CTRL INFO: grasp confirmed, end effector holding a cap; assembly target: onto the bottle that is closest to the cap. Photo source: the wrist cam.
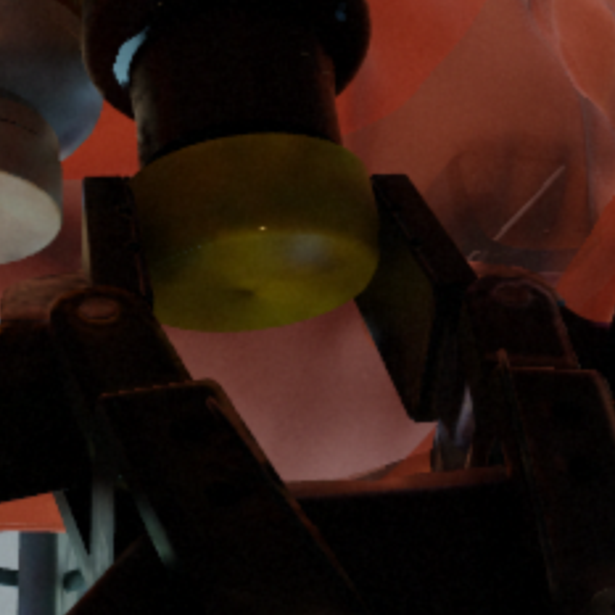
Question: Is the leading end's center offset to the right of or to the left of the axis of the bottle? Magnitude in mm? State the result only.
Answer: 0.4 mm left
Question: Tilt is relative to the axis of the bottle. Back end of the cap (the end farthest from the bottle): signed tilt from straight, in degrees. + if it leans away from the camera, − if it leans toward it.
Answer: 2.6°
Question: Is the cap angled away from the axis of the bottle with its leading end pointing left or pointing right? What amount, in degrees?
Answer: 1.6° left
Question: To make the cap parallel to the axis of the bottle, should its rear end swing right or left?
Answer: Left
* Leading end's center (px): (242, 201)
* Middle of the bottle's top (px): (243, 178)
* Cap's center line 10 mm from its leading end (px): (250, 259)
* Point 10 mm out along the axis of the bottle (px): (248, 235)
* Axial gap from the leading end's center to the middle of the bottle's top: 4.0 mm
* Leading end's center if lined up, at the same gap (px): (245, 201)
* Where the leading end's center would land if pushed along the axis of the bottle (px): (240, 178)
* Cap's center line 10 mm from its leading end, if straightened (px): (248, 258)
